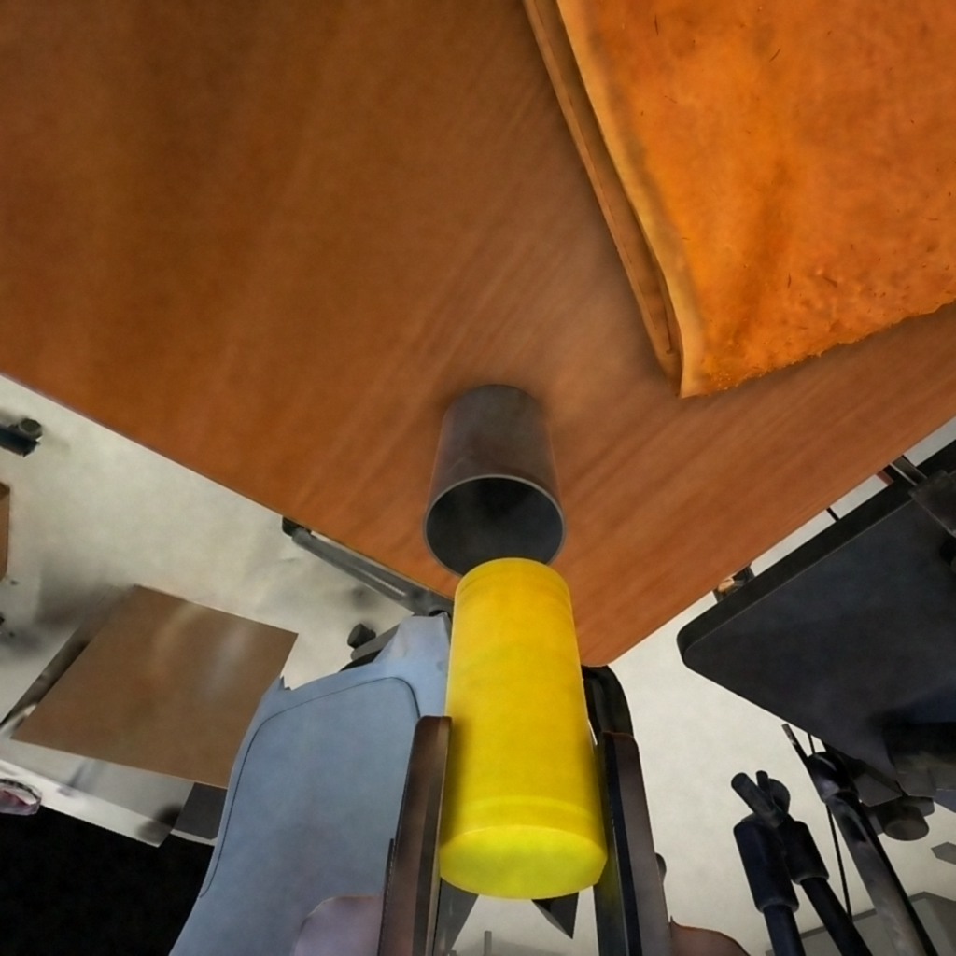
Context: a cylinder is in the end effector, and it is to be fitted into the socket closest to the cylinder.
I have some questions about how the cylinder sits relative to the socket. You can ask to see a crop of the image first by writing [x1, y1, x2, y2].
[240, 386, 810, 956]
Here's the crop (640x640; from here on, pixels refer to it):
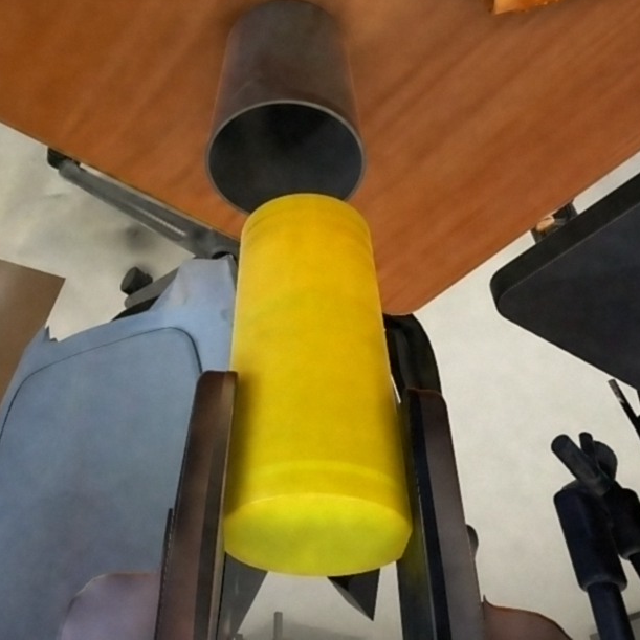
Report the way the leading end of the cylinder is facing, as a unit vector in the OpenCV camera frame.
[0.03, -0.57, 0.82]
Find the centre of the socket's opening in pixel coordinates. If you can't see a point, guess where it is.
[285, 166]
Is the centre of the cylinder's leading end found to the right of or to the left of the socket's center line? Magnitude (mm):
Right, 4.9 mm
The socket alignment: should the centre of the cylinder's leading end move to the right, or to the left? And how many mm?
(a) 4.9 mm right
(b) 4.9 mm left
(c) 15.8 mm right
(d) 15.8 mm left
b
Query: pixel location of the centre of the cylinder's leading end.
[305, 239]
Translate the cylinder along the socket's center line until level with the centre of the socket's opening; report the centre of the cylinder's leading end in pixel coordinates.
[303, 160]
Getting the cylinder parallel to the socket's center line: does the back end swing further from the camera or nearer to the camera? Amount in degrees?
0 deg
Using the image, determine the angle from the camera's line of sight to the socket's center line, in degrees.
41 deg
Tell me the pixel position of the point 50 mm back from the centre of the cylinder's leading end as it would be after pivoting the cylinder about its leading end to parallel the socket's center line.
[311, 473]
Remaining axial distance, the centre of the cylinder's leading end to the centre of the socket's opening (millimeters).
28.3 mm
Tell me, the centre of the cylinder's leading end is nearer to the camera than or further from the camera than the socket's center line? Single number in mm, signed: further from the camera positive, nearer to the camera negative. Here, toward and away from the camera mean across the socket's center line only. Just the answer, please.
-1.9
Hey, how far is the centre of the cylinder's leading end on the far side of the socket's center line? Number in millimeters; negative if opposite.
-1.9
